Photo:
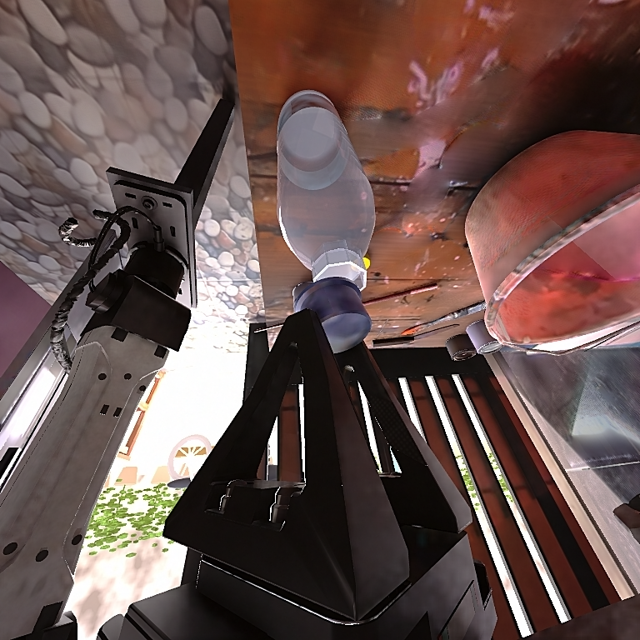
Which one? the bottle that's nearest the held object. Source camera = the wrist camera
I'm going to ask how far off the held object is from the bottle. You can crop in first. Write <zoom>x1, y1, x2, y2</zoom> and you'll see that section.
<zoom>250, 240, 390, 380</zoom>
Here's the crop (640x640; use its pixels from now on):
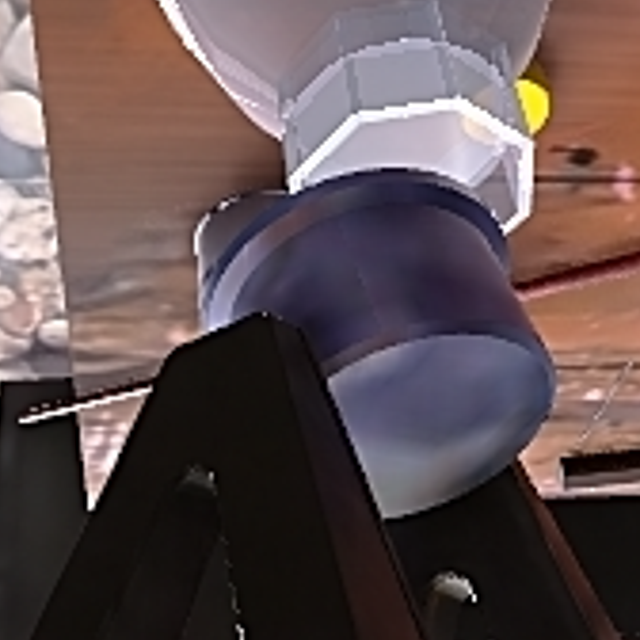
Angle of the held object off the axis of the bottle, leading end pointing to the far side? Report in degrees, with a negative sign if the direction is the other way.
1.8
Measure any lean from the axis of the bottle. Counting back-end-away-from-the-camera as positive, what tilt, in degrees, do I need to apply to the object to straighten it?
1.8 degrees
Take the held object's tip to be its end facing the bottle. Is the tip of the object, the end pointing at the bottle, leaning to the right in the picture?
No
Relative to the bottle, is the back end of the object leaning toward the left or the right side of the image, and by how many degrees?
Toward the right side, 9.4 degrees
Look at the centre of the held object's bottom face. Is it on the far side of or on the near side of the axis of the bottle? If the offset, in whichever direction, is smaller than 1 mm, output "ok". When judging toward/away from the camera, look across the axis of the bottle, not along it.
Far side
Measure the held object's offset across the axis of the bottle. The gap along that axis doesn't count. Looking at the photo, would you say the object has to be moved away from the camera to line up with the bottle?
No
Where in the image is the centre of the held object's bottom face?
[356, 290]
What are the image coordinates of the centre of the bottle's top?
[413, 197]
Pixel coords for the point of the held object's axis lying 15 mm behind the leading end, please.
[397, 396]
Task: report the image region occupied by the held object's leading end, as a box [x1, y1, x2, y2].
[205, 167, 502, 390]
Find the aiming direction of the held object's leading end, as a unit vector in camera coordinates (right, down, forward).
[-0.25, -0.74, 0.62]
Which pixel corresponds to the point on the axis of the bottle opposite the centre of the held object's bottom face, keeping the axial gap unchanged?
[423, 246]
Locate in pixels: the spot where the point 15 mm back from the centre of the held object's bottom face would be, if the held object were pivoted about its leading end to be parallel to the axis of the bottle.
[374, 404]
